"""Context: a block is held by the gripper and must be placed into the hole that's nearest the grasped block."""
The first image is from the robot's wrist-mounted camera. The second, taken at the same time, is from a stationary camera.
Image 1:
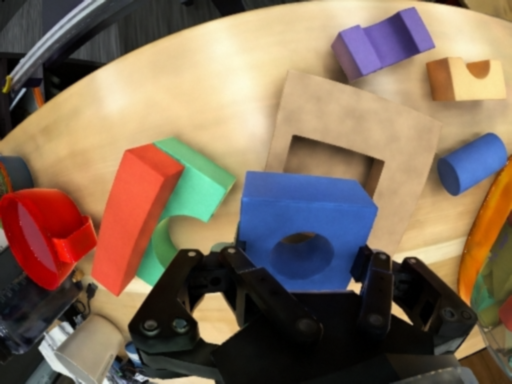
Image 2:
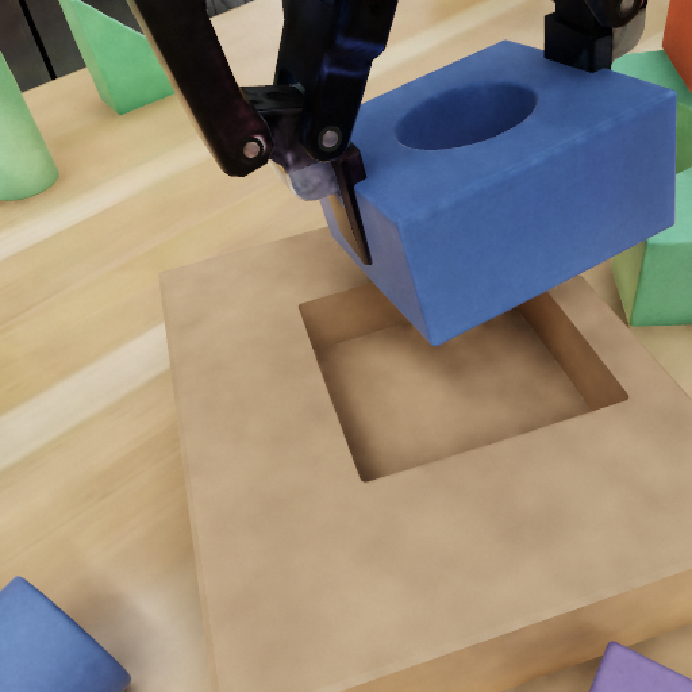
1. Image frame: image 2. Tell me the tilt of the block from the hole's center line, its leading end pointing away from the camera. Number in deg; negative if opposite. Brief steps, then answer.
If it were straight, the block would be seen about 54° from end-on
It's seen about 58° from end-on
Its back end leans 58 - 54 = 4° further from the camera, so its leading end points nearer to the camera
Final answer: -4
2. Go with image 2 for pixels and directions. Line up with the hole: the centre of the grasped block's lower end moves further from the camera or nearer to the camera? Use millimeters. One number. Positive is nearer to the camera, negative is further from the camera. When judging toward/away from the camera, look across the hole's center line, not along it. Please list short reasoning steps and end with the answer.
Image 2: leading end at (484, 231), hole at (446, 346)
Image 1: leading end at (295, 223), hole at (326, 194)
Let g be the gap along the axis, d the offset away from image 2's camera, and s the offset to the right in image 2
s ≈ 11.9 mm
In image 2 it looks 34.2 mm out along the axis: 0.71 g + 0.71 d - 0.03 s = 34.2
In image 1 it looks -28.9 mm across the axis (right is positive): -0.89 d - 0.45 s = -28.9
Solving: g = 22.2 mm, d = 26.5 mm
Final answer: +26.5
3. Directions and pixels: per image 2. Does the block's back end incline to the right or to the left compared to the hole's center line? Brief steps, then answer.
Leading end at (484, 231)
30 mm back along its center line: (466, 141)
If it were straight, that would be at (484, 141)
The difference has a component of 18.1 px to the left
At about 3.69 px/mm, that's 18.1 / 3.69 = 4.9 mm
Its back end leans asin(4.9 / 30) = 9° that way, so its leading end points to the right
Final answer: Left
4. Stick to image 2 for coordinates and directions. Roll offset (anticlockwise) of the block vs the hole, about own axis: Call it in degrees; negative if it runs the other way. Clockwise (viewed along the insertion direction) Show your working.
Across its leading end, its midline runs from (374, 285) to (588, 180)
Matched to the hole, that would run from (368, 278) to (598, 185)
So it's rolled about 8° anticlockwise
Final answer: +8
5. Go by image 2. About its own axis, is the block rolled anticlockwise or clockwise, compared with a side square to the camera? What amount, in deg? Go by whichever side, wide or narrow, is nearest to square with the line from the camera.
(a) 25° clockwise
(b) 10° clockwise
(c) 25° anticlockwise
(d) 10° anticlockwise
c
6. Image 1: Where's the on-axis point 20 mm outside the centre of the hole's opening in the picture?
(331, 203)
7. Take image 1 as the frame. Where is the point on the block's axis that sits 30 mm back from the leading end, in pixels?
(301, 250)
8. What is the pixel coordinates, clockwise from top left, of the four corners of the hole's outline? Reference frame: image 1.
(291, 133), (385, 160), (353, 245), (268, 225)
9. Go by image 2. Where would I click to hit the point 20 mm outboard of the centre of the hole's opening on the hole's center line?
(443, 296)
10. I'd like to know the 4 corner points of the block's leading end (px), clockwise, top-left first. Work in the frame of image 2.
(330, 237), (519, 146), (679, 225), (434, 351)
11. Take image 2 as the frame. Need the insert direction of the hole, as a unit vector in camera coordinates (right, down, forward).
[0.13, 0.71, 0.69]
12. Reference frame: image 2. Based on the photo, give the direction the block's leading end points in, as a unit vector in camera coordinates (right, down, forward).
[0.29, 0.74, 0.61]
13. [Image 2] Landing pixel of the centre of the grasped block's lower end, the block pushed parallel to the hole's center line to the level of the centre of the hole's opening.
(483, 288)
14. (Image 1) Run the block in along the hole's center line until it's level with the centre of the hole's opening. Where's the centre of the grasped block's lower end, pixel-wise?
(294, 210)
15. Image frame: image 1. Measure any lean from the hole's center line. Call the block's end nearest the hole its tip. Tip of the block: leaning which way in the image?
Left
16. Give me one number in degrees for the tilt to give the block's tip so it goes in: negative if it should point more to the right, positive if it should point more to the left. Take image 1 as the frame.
-3°
